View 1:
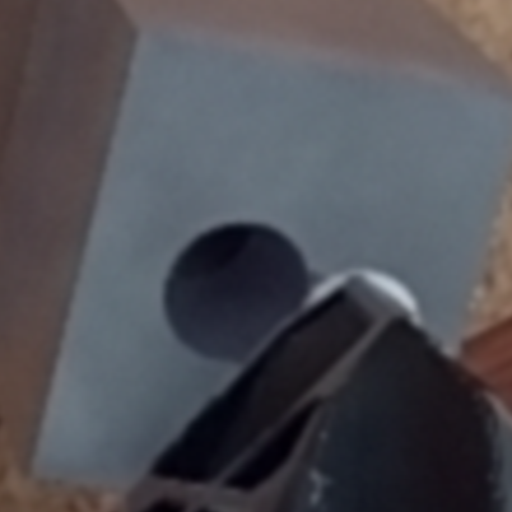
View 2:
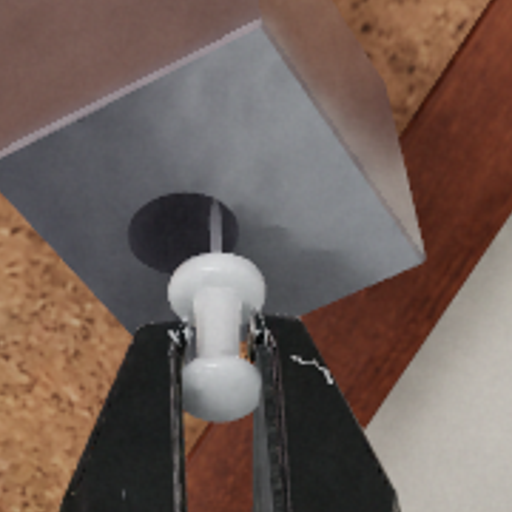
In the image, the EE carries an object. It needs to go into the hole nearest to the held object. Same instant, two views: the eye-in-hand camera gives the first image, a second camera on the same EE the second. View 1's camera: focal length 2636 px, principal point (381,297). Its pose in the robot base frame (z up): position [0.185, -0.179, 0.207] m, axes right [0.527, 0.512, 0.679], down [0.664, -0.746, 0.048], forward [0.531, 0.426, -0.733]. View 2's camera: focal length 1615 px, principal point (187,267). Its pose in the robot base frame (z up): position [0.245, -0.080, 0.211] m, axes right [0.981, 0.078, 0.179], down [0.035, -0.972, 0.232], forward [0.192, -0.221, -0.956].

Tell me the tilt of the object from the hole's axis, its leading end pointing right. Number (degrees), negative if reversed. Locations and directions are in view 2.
3
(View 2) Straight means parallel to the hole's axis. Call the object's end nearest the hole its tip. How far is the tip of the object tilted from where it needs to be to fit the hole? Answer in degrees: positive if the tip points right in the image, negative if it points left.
+3°
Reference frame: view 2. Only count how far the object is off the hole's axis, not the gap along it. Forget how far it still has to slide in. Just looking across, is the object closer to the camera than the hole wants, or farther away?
closer
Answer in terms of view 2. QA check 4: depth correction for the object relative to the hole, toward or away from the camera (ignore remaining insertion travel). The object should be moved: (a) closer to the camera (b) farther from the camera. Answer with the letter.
b
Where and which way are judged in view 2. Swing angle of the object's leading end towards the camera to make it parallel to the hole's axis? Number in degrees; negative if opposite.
2
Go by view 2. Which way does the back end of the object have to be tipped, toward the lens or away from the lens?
Away from the lens
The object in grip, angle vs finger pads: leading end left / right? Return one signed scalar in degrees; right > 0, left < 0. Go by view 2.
1
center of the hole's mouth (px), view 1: (237,292)
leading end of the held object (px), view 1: (310,270)
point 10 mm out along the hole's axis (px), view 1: (274,352)
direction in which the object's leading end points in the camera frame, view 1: [-0.27, -0.34, 0.90]
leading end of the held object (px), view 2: (214,197)
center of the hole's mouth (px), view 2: (183,234)
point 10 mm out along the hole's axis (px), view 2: (189,314)
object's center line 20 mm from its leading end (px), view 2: (218,362)
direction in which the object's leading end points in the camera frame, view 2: [0.00, -0.68, 0.73]
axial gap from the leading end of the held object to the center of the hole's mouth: 0 mm
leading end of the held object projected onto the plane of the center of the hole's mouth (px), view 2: (214,197)
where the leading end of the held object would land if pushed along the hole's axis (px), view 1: (310,270)
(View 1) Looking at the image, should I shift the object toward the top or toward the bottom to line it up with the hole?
Shift it toward the bottom of the image.
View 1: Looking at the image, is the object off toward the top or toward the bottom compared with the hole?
It's off toward the top of the image.
